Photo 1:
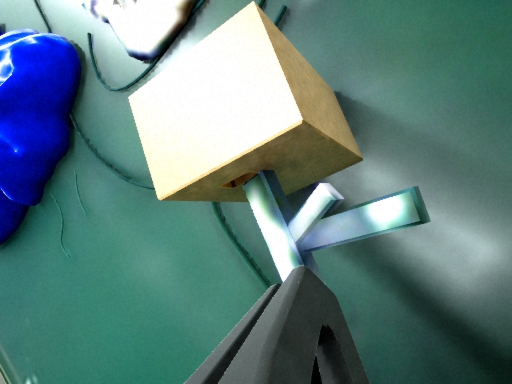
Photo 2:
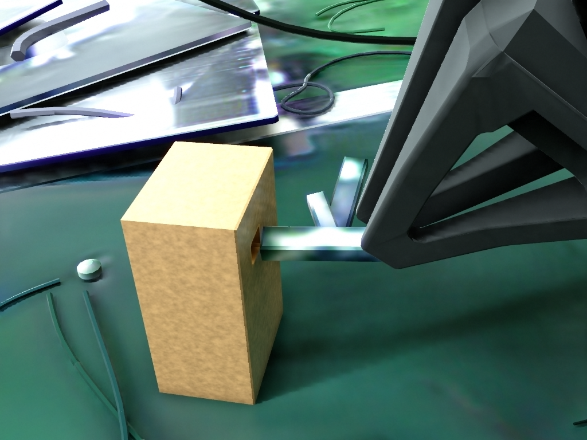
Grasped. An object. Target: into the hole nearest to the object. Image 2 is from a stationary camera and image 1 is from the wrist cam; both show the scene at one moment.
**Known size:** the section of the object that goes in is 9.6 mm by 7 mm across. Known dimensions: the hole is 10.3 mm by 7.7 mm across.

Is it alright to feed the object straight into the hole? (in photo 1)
Not yet. Swing the object's back end 2 deg farther from the camera, pivoting on its leading end. Twist it 14 deg clockwise, as seen from its back end. Move the object 5 mm left. Then guide it straight in.
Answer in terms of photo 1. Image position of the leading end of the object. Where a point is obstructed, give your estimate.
x=257, y=176
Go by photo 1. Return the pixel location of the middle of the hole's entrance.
x=240, y=180
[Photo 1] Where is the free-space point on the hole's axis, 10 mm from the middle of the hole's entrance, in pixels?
x=251, y=211
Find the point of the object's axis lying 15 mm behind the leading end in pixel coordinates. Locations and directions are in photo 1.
x=275, y=223
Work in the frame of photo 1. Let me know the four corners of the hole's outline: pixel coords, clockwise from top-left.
x=220, y=186, x=248, y=171, x=260, y=174, x=233, y=187
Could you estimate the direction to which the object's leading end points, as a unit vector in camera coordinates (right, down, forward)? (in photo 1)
[-0.34, -0.91, 0.25]
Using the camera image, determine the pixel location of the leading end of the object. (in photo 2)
x=261, y=243
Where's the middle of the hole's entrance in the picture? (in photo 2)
x=255, y=245
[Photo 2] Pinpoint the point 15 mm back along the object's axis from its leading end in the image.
x=310, y=245
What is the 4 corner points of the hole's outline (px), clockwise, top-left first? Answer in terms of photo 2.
x=258, y=225, x=260, y=245, x=252, y=266, x=250, y=245
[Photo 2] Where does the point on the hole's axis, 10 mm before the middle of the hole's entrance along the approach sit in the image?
x=288, y=248
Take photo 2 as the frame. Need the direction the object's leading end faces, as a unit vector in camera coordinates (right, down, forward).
[-0.98, -0.04, 0.17]
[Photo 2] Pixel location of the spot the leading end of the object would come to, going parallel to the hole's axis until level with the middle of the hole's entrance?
x=259, y=243
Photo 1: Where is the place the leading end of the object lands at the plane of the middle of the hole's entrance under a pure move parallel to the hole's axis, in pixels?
x=256, y=174
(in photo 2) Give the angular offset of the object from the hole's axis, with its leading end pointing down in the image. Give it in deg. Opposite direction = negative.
2
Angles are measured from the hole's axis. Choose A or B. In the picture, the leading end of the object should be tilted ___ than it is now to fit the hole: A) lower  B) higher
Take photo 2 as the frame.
B
